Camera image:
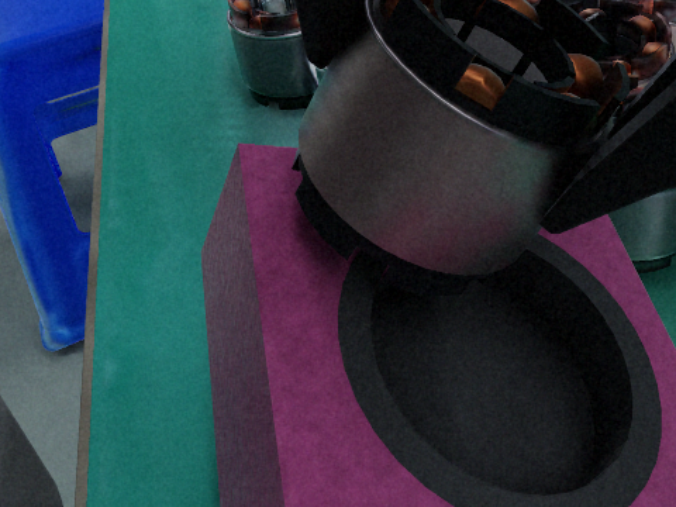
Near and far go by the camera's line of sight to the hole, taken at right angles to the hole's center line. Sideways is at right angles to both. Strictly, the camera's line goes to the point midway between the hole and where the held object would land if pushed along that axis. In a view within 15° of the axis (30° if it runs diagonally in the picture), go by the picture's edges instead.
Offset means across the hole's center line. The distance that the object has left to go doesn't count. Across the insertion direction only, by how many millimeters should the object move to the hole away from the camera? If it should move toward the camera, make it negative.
-7 mm
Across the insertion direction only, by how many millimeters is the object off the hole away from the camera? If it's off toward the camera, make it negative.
+7 mm
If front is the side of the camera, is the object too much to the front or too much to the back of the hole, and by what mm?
Too much to the back, 7 mm.
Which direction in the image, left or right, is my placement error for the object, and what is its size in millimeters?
Left, 29 mm
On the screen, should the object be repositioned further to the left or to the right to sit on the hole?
It should be repositioned further to the right.
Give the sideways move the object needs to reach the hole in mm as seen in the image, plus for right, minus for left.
+29 mm
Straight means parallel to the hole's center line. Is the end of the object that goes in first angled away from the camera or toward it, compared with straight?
toward
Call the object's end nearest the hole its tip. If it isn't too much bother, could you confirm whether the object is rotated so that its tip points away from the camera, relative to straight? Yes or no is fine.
No
